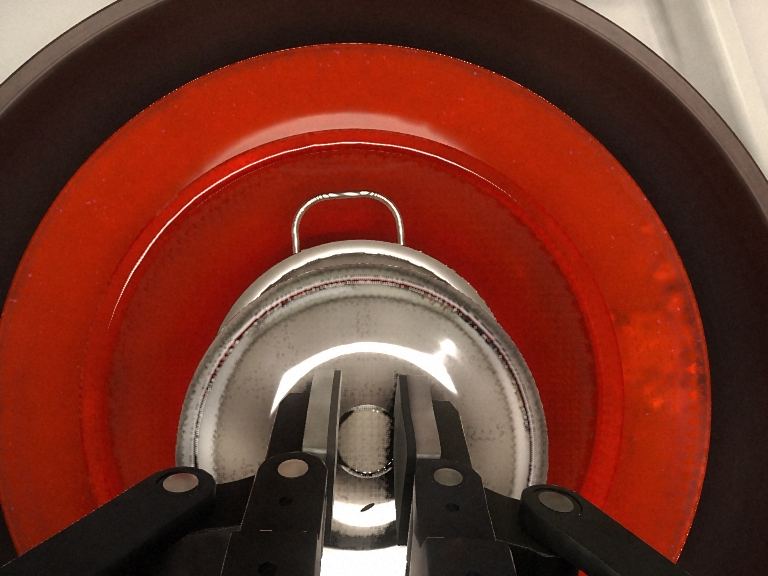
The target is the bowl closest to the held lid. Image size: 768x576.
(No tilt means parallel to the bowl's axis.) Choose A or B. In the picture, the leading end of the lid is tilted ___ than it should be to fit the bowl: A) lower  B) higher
A
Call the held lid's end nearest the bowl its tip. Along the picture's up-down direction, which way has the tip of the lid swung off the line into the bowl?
Downward
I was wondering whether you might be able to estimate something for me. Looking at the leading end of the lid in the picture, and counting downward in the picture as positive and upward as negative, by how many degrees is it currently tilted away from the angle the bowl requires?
+7°
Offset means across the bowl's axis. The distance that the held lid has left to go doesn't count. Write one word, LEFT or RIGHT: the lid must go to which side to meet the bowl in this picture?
LEFT
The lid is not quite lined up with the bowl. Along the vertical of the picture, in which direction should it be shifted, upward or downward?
Upward
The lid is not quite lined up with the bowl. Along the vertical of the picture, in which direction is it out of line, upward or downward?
Downward
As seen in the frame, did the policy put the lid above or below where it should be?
Below
